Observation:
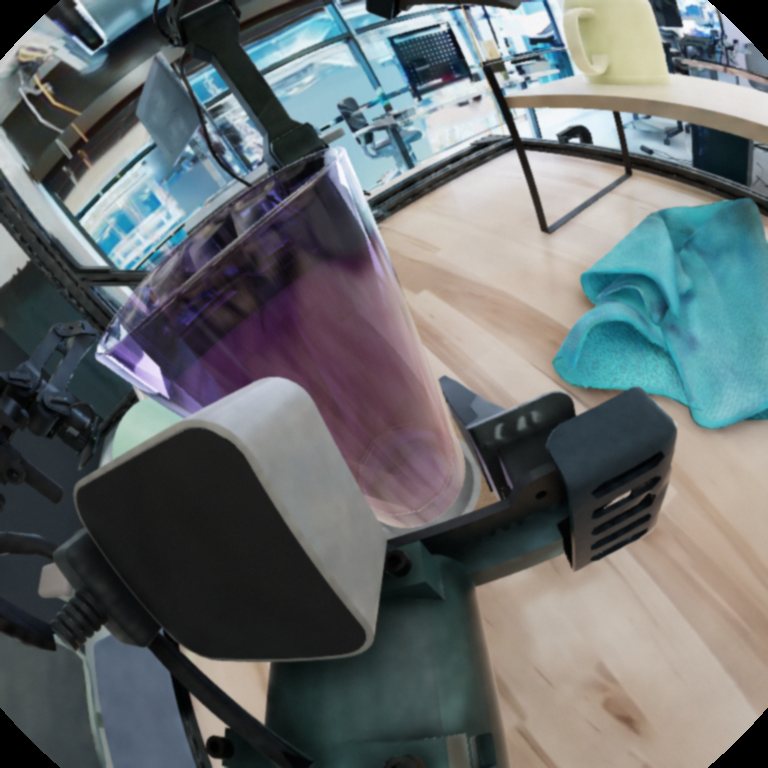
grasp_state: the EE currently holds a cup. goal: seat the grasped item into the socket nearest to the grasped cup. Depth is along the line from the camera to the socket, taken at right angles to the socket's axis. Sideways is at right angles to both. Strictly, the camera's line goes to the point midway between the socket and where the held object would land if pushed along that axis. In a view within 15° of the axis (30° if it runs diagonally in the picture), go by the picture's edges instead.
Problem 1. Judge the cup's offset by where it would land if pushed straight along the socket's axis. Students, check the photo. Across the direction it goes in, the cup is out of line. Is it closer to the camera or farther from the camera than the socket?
Farther
